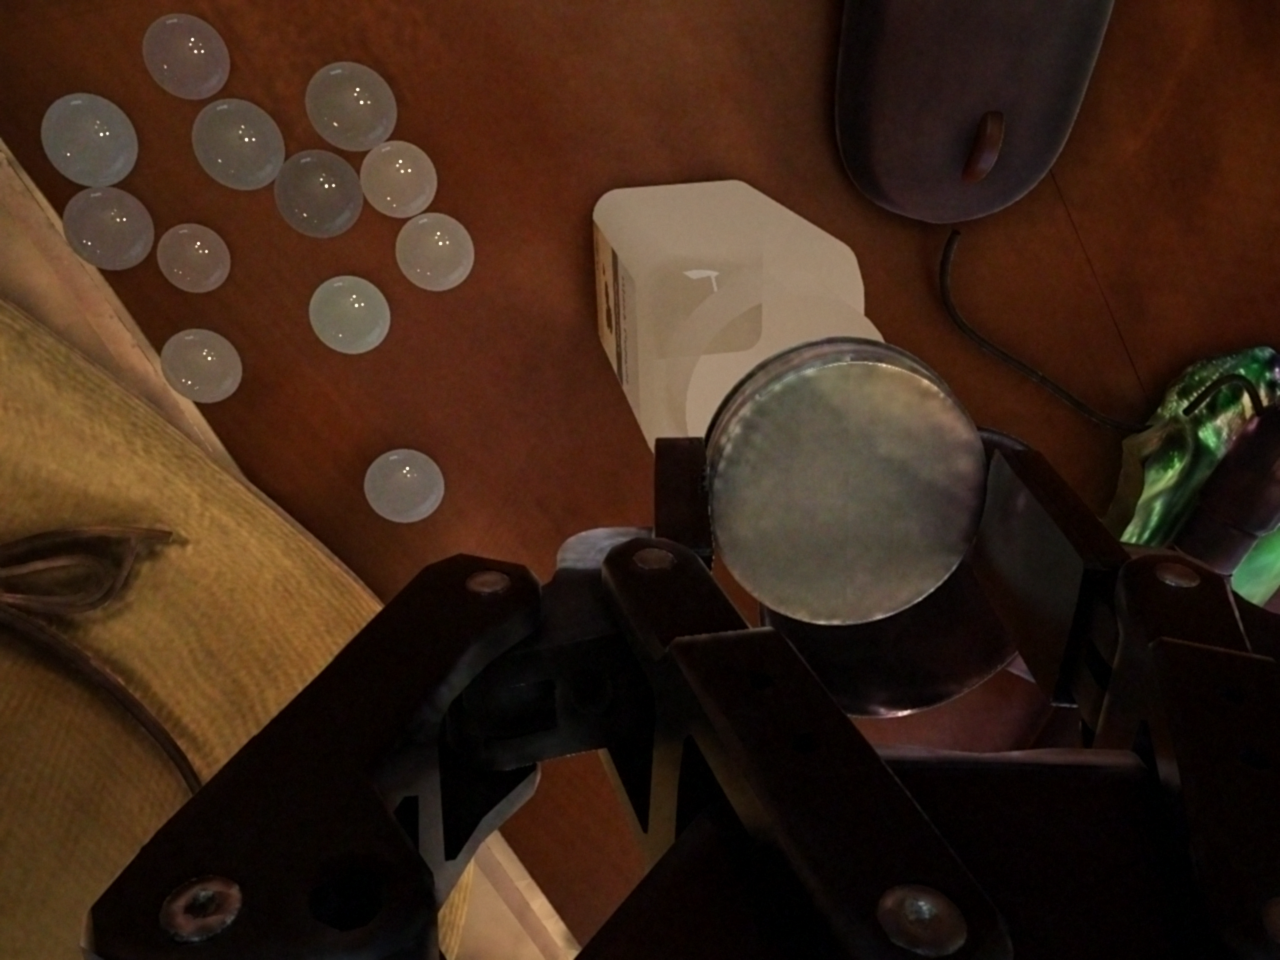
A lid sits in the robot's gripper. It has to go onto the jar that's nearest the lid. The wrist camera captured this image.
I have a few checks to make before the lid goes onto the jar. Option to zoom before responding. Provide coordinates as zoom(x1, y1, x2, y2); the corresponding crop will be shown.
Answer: zoom(600, 140, 1170, 710)
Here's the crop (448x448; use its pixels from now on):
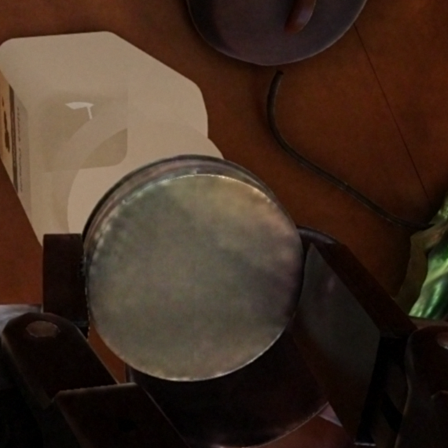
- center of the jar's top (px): [150, 205]
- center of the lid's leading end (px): [183, 262]
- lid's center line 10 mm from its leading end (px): [193, 278]
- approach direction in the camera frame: [-0.17, -0.42, 0.89]
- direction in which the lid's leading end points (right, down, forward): [-0.01, -0.32, 0.95]
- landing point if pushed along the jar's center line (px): [154, 225]

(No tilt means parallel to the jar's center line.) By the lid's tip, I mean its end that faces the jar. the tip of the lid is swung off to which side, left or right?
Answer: right

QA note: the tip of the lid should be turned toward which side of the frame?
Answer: Left

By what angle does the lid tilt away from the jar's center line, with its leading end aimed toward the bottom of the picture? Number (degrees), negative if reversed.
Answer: 7

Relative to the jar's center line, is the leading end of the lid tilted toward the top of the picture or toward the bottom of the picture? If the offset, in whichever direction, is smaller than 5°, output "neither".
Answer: down

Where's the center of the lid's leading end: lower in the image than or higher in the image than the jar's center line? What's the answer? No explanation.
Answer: lower

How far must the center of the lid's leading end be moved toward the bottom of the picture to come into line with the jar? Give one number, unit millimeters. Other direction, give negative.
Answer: -4.7
